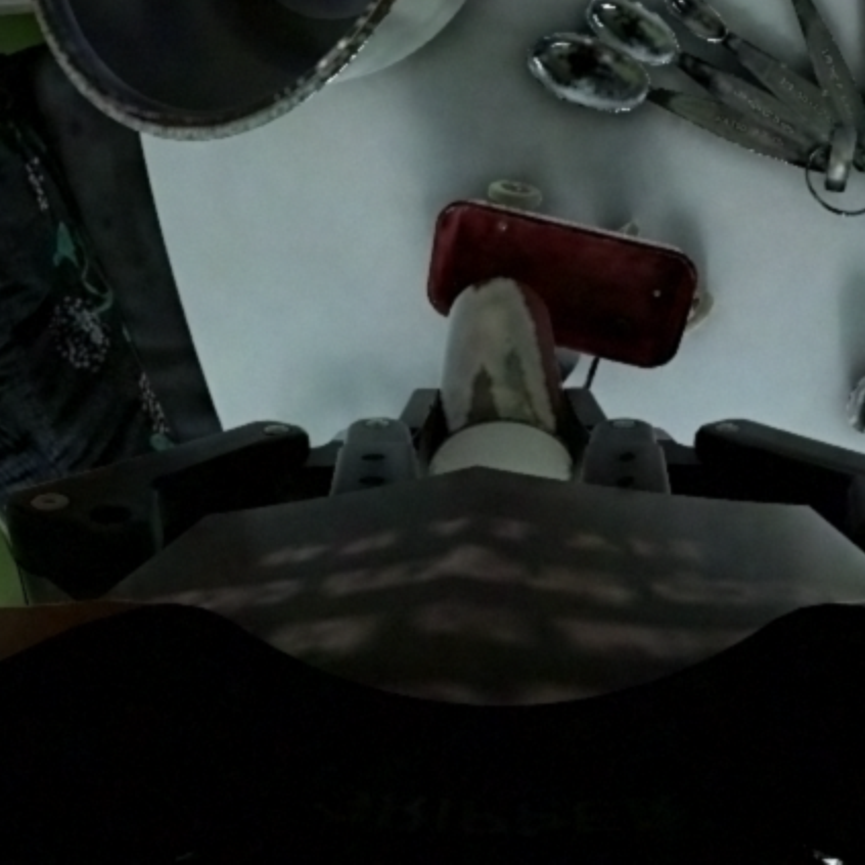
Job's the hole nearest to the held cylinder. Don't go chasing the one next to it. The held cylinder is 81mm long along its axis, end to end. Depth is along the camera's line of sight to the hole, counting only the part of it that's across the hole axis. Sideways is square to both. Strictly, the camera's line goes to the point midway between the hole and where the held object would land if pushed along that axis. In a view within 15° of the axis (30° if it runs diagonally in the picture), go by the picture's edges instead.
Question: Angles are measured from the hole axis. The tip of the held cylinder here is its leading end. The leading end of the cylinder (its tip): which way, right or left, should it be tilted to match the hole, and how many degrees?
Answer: Right, 13°

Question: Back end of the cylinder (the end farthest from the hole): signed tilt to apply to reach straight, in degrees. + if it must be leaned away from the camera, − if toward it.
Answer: 6°

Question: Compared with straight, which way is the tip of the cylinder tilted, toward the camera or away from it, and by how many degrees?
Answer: Away from the camera, 6°

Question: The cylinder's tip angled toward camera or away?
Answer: away

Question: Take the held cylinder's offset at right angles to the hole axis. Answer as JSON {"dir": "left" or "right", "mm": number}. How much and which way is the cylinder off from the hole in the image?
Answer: {"dir": "left", "mm": 12.7}

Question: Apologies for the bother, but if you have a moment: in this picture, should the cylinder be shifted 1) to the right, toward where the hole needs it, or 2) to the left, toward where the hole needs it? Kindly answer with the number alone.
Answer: 1

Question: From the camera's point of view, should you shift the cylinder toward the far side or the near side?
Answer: The near side
